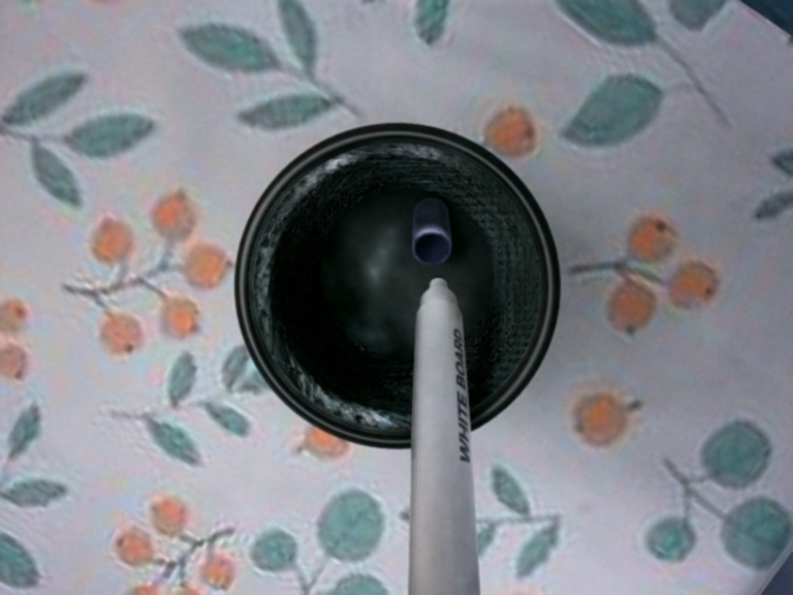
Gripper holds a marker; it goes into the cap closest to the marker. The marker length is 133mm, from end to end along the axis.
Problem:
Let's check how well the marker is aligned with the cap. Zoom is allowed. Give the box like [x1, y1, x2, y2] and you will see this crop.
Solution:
[350, 200, 500, 350]
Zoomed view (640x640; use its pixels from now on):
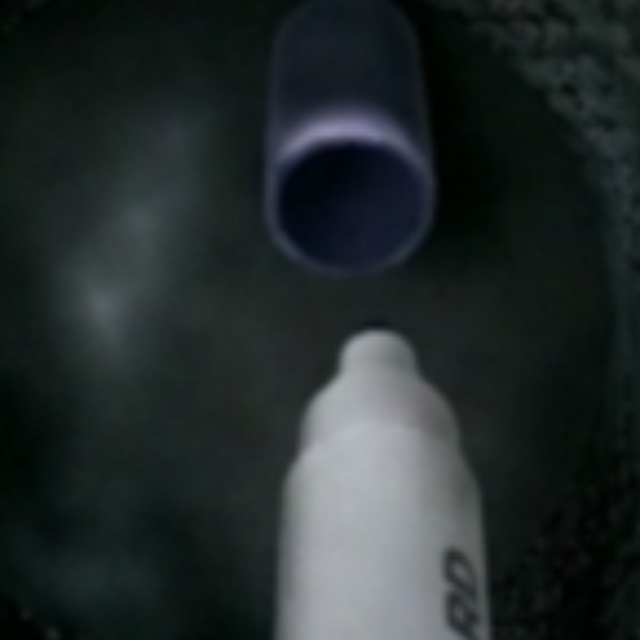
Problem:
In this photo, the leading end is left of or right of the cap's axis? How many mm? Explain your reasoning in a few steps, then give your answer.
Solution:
Leading end at (376, 325), cap at (349, 206)
Gap along the axis ≈ 16.9 mm
Pushed straight in, it lands at (371, 222)
Its miss has a component of 21.5 px right
Scale that way ≈ 10.75 px/mm
Offset = 21.5 / 10.75 = 2.0 mm
=> right, 2.0 mm
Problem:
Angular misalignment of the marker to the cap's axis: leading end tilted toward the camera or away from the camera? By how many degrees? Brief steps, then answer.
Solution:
If it were straight, the marker would be seen about 35° from end-on
It's seen about 32° from end-on
Its rear end leans 35 - 32 = 3° toward the camera, so its leading end points away from the camera
=> away, 3°
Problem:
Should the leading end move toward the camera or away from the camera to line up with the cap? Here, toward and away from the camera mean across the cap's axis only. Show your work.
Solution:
Leading end at (376, 325), cap at (349, 206)
Gap along the axis ≈ 16.9 mm
Pushed straight in, it lands at (371, 222)
Its miss has a component of 17.3 px away from the camera
Scale that way ≈ 9.13 px/mm
Offset = 17.3 / 9.13 = 1.9 mm
=> toward
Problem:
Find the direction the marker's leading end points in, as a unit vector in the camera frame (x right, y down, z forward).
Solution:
[0.05, -0.56, 0.82]
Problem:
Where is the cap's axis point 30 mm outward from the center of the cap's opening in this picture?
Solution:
(355, 397)
